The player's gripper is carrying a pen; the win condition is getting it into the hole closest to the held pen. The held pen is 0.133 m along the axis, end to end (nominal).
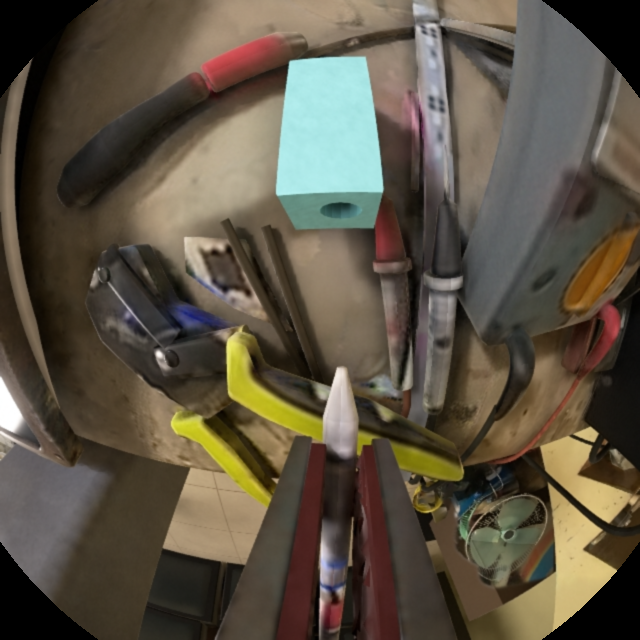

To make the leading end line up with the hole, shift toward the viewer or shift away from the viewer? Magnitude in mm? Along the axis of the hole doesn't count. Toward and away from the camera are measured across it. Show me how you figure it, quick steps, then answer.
Leading end at (341, 366), hole at (340, 210)
Gap along the axis ≈ 34.9 mm
Pushed straight in, it lands at (341, 201)
Its miss has a component of 9.8 px toward the viewer
Scale that way ≈ 1.87 px/mm
Offset = 9.8 / 1.87 = 5.2 mm
=> away, 5.2 mm

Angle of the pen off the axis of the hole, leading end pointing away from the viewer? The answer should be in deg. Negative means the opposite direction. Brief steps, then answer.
If it were straight, the pen would be seen about 99° from end-on
It's seen about 97° from end-on
Its back end leans 99 - 97 = 2° toward the viewer, so its leading end points away from the viewer
=> 2

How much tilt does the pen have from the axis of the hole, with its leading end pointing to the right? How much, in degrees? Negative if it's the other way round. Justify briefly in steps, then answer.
Leading end at (341, 366)
50 mm back along its center line: (334, 551)
If it were straight, that would be at (335, 548)
The difference has a component of 0.8 px to the left
At about 3.87 px/mm, that's 0.8 / 3.87 = 0.2 mm
Its back end leans asin(0.2 / 50) = 0° that way
=> 0
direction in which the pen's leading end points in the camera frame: [0.01, -1.00, 0.05]
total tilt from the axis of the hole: 1°
